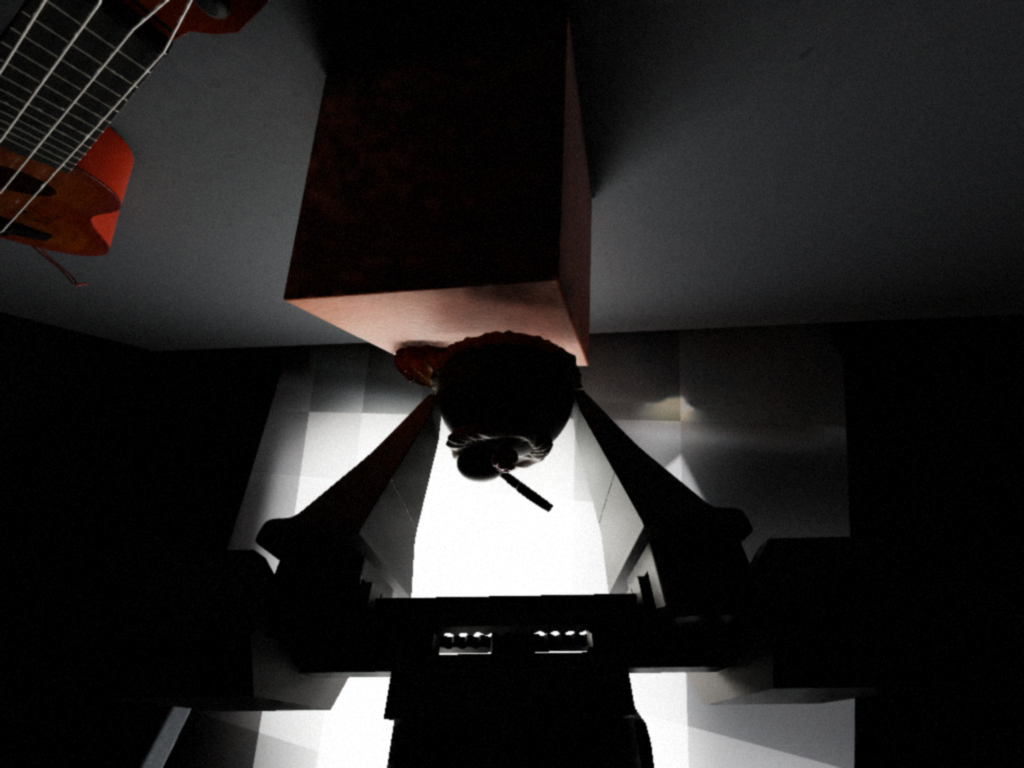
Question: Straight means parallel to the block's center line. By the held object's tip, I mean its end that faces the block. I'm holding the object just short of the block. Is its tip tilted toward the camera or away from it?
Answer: Away from the camera.
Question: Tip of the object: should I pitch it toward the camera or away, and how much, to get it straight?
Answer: Toward, 21°
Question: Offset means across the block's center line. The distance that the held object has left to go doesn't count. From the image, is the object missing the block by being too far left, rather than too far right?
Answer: No
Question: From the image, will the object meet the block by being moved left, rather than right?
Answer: Yes
